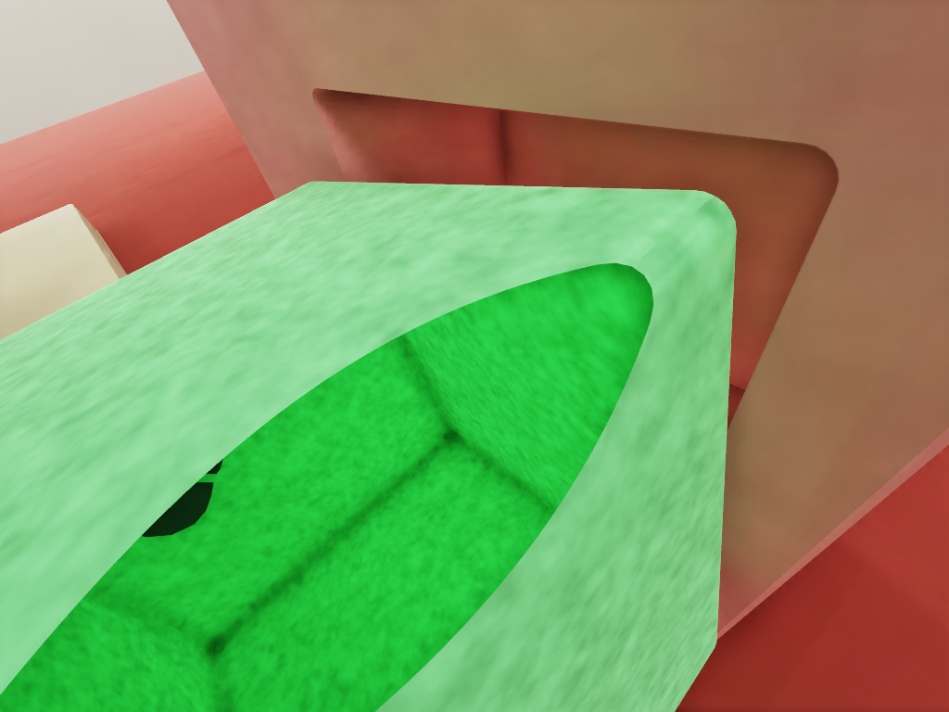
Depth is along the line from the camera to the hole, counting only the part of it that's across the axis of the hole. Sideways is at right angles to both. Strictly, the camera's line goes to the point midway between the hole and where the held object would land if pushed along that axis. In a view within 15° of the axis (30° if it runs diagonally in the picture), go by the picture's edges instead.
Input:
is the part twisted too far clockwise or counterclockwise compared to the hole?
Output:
counterclockwise
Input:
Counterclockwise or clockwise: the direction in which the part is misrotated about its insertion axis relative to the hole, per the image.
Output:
counterclockwise
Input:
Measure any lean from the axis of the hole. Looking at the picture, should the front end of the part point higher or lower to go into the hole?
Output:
higher
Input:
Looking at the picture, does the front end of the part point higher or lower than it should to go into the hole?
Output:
lower
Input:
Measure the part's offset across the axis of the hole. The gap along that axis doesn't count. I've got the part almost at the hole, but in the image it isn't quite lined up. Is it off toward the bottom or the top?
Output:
bottom
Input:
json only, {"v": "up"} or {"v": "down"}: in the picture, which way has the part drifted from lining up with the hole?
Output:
{"v": "down"}
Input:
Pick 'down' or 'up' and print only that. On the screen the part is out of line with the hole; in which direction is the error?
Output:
down
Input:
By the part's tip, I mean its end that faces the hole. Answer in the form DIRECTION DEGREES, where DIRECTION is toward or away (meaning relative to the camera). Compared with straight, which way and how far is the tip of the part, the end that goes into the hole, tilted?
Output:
toward 3
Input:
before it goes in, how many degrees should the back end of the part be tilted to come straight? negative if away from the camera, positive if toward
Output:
+3°
